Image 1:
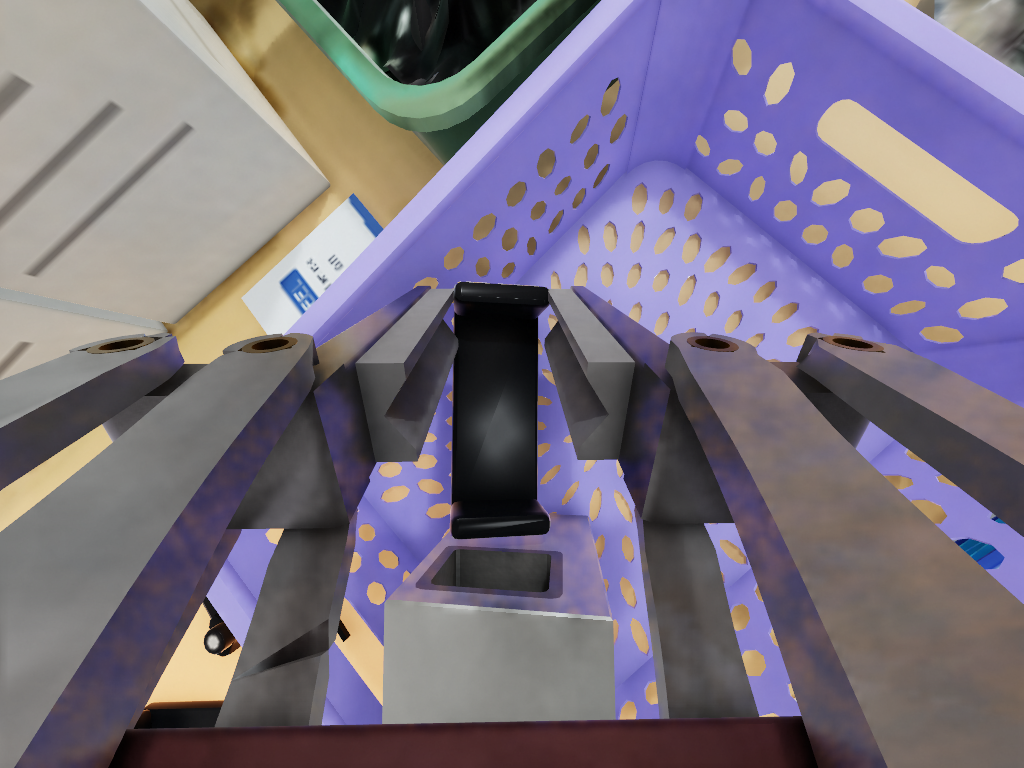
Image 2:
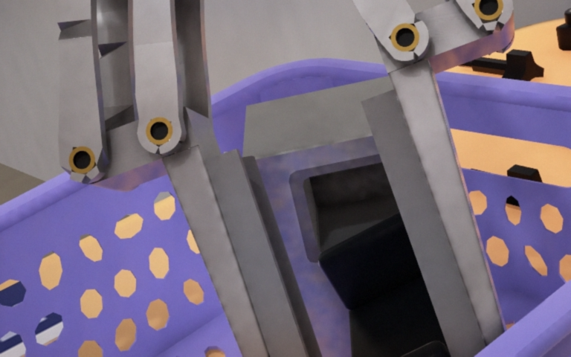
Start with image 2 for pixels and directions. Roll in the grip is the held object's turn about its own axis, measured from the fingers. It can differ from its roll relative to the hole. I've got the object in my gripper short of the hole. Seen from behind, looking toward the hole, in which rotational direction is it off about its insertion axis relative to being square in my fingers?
Counter-clockwise

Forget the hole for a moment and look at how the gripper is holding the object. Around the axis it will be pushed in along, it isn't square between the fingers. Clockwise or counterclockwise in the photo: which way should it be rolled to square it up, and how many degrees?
clockwise, 8.3 degrees

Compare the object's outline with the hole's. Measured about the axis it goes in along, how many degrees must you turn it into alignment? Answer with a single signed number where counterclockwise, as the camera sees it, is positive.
-17.5 degrees

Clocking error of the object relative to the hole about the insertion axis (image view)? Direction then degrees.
CCW 17.5 deg

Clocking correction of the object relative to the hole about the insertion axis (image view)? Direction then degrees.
CW 17.5 deg

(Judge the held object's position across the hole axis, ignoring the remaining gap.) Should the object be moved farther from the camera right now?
No

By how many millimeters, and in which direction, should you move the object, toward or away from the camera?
13.2 mm toward the camera

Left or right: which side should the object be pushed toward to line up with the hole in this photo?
left
